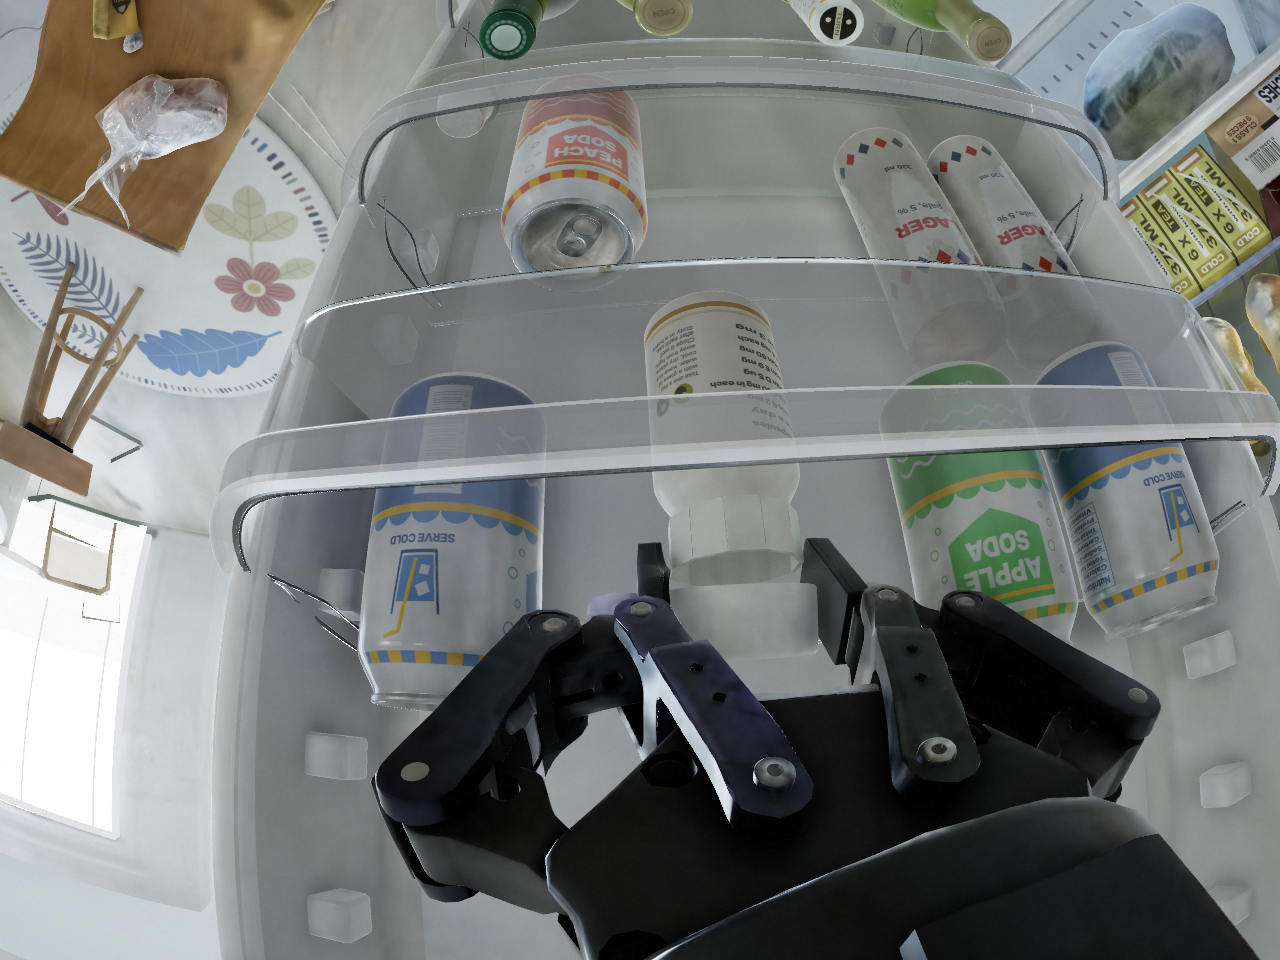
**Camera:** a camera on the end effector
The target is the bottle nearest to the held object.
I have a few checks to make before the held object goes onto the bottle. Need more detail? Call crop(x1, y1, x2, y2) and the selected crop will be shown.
crop(620, 500, 850, 730)
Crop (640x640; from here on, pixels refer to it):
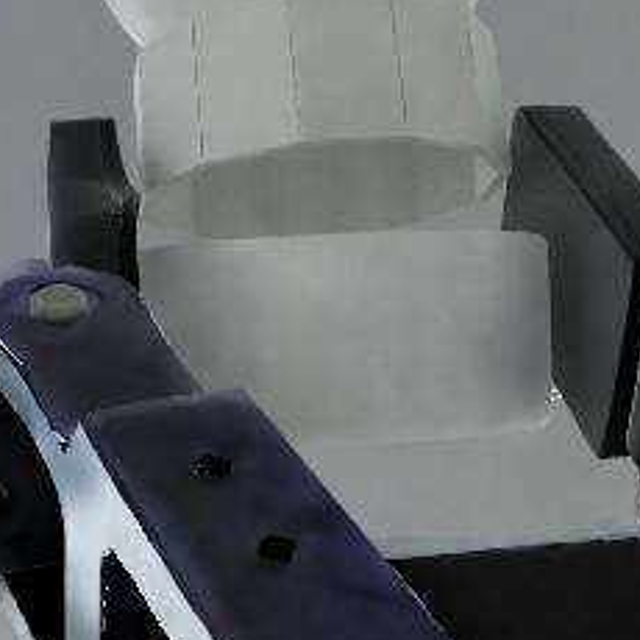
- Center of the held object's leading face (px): [327, 252]
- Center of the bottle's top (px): [325, 198]
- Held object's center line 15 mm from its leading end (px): [331, 401]
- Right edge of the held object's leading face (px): [545, 239]
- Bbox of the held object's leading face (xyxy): [107, 229, 546, 268]
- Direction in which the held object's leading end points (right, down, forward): [-0.01, -0.96, 0.27]
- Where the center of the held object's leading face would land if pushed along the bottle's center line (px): [322, 197]
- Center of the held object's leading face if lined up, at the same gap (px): [330, 253]

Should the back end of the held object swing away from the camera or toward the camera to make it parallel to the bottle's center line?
Toward

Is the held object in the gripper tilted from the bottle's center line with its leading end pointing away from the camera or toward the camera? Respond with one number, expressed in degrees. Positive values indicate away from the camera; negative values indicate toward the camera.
-9

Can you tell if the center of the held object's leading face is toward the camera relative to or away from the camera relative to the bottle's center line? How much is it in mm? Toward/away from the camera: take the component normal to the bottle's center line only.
Toward, 0.6 mm

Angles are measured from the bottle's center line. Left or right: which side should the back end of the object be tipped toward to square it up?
Right
